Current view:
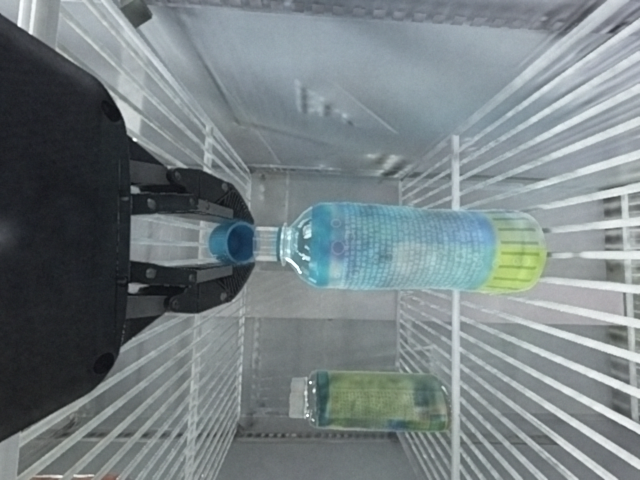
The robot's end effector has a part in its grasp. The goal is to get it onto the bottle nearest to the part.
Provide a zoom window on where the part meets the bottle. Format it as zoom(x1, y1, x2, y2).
zoom(180, 180, 280, 280)
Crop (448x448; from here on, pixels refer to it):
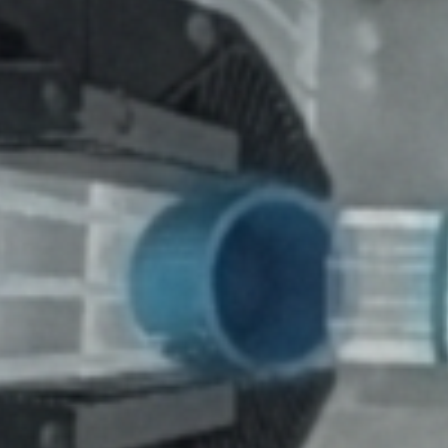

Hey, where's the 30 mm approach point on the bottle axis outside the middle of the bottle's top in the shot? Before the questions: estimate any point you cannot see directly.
(166, 277)

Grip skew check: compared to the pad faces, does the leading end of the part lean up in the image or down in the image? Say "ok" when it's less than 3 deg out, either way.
ok

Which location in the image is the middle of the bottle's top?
(345, 283)

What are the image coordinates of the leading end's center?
(282, 282)

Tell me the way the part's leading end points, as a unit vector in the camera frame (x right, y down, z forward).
[0.87, 0.00, -0.50]

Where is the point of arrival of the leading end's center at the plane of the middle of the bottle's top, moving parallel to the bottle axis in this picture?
(341, 284)

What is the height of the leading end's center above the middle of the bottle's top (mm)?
9.7 mm

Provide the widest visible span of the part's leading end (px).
190 px

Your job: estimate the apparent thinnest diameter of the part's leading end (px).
151 px

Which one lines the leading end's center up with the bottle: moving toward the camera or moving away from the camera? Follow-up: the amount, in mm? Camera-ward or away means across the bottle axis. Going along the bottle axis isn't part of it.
Unclear from this view: probably between 2.0 mm toward and 12.0 mm away. A closer look or another angle would help.

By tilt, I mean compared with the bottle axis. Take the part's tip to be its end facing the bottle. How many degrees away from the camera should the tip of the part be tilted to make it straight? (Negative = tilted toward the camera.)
31.8°

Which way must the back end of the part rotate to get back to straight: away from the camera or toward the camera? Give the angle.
Toward the camera, 31.8°

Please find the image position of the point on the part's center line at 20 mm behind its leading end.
(202, 282)
